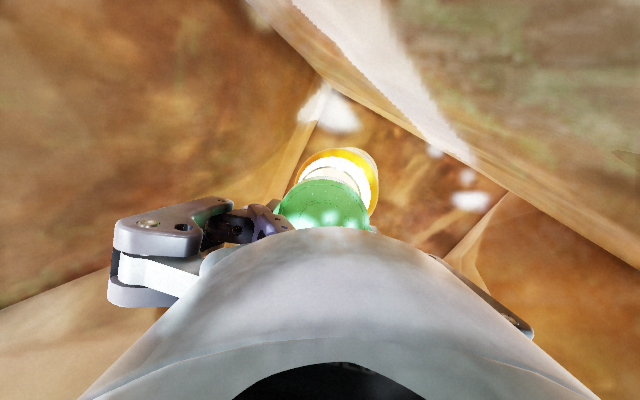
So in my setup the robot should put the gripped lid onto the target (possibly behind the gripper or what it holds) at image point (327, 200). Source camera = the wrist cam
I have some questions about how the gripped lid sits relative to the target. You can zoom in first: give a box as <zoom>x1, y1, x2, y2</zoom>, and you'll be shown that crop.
<zoom>230, 120, 400, 290</zoom>
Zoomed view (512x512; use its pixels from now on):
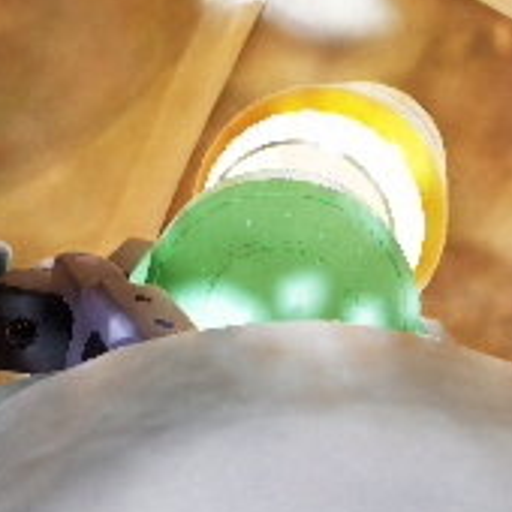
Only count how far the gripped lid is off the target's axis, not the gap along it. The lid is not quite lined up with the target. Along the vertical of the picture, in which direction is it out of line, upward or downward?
Downward
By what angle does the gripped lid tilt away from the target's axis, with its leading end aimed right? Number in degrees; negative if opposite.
-13
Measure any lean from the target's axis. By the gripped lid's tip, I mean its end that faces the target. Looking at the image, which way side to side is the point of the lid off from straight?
Left
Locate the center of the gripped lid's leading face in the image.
(278, 296)
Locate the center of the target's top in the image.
(294, 240)
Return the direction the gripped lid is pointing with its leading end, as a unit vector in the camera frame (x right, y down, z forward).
[0.01, -0.24, 0.97]
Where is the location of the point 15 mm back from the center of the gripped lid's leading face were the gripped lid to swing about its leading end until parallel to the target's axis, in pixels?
(264, 314)
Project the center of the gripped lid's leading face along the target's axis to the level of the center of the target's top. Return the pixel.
(295, 274)
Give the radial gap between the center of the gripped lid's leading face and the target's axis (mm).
11 mm
